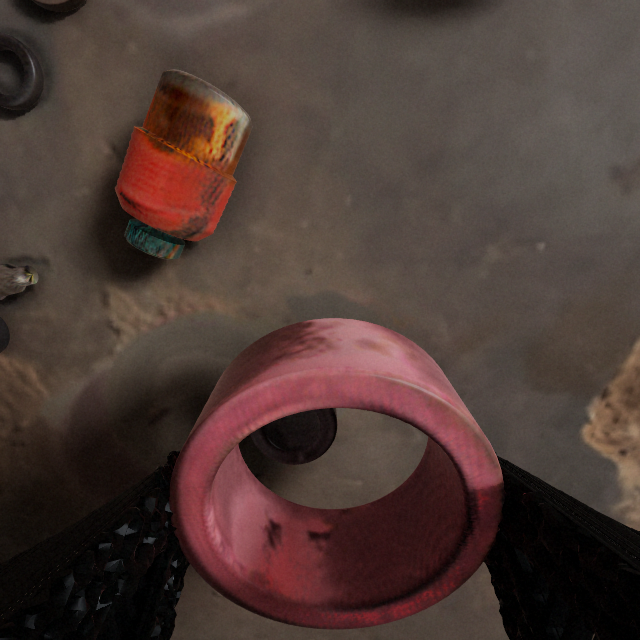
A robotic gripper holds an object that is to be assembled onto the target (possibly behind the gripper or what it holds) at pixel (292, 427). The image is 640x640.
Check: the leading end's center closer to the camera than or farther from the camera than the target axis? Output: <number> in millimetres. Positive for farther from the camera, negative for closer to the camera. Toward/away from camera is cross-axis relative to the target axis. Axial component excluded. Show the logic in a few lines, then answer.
Leading end at (332,434), target at (292,427)
Gap along the axis ≈ 9.4 mm
Pushed straight on, it lands at (331,417)
Its miss has a component of 12.2 px closer to the camera
Scale that way ≈ 2.91 px/mm
Offset = 12.2 / 2.91 = 4.2 mm
Final answer: -4.2

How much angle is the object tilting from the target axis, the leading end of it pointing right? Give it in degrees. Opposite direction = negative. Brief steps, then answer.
Leading end at (332,434)
20 mm back along its center line: (334,487)
If it were straight, that would be at (334,481)
The difference has a component of 0.7 px right
At about 4.34 px/mm, that's 0.7 / 4.34 = 0.2 mm
Its rear end leans asin(0.2 / 20) = 1° that way, so its leading end points left
Final answer: -1

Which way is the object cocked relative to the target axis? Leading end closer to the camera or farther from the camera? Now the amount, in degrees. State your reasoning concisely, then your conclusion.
Leading end at (332,434)
20 mm back along its center line: (334,487)
If it were straight, that would be at (334,481)
The difference has a component of 6.2 px farther from the camera
At about 3.71 px/mm, that's 6.2 / 3.71 = 1.7 mm
Its rear end leans asin(1.7 / 20) = 5° that way, so its leading end points closer to the camera
Final answer: Closer, 5 deg
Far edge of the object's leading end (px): (325,527)
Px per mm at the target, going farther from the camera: 2.9
